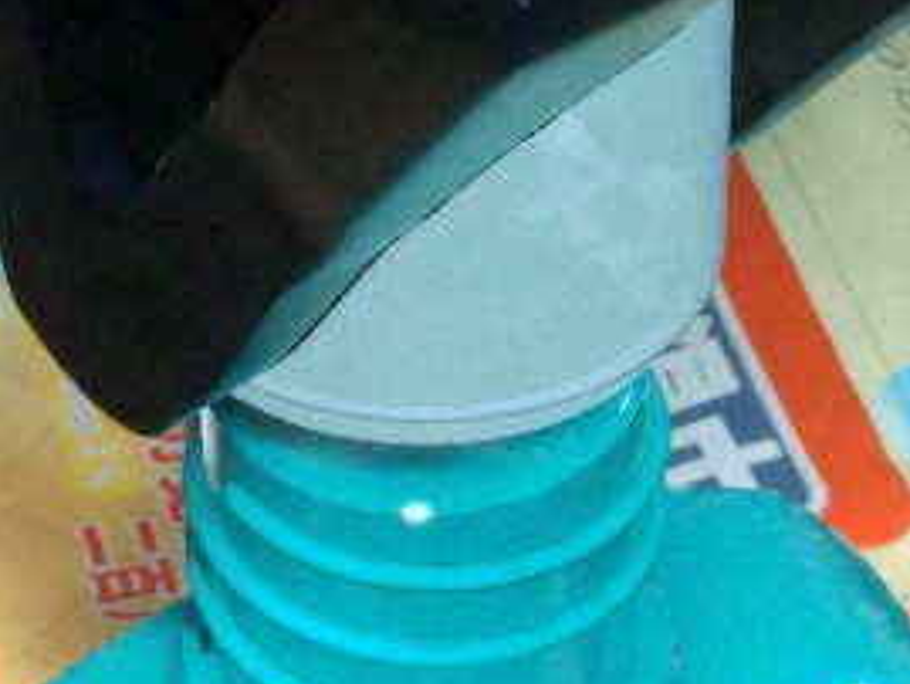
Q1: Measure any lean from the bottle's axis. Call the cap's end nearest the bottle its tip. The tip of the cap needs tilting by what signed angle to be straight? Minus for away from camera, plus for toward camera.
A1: -5°

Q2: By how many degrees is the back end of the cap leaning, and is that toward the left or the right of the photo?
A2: 2°, toward the right.

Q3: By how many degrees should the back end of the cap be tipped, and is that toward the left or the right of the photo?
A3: 2°, toward the left.

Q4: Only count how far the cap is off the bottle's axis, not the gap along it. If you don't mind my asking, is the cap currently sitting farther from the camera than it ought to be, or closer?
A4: closer

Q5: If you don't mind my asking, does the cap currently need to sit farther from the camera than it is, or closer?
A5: farther

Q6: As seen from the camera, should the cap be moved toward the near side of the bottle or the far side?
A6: far
